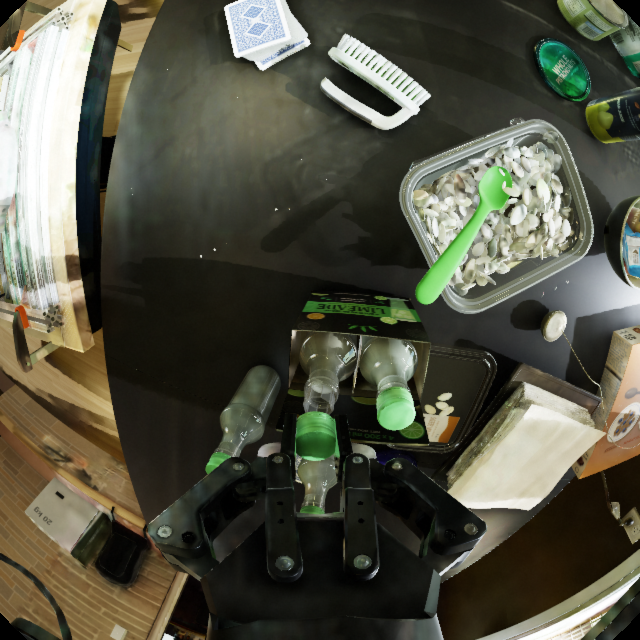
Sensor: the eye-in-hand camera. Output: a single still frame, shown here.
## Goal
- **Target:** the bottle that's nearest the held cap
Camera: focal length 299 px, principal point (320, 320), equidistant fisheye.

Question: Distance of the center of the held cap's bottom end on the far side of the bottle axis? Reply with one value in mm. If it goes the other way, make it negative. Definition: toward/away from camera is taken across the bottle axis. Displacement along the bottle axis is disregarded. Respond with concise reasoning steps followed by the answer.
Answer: Leading end at (314, 426), bottle at (318, 407)
Gap along the axis ≈ 18.8 mm
Pushed straight on, it lands at (318, 407)
Its miss has a component of 0.2 px towards the camera
Scale that way ≈ 1.16 px/mm
Offset = 0.2 / 1.16 = 0.2 mm
Answer: -0.2
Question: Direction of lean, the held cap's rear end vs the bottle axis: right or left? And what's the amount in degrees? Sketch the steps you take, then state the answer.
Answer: Leading end at (314, 426)
10 mm back along its center line: (315, 438)
If it were straight, that would be at (312, 437)
The difference has a component of 2.8 px right
At about 1.73 px/mm, that's 2.8 / 1.73 = 1.6 mm
Its rear end leans asin(1.6 / 10) = 9° that way, so its leading end points left
Answer: right, 9°
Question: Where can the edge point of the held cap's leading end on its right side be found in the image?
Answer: (335, 428)
